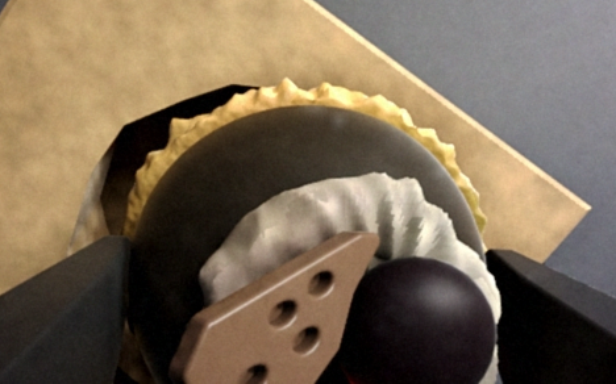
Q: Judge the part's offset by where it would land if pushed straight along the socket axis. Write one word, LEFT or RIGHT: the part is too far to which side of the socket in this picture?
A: RIGHT
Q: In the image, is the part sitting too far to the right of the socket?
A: Yes
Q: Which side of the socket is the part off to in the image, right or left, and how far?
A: Right, 9.2 mm
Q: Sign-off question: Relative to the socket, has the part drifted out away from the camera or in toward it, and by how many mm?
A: In toward the camera, 1.5 mm
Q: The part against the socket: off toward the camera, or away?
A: toward the camera
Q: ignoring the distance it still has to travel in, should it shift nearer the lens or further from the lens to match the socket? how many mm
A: further from the lens, 1.5 mm
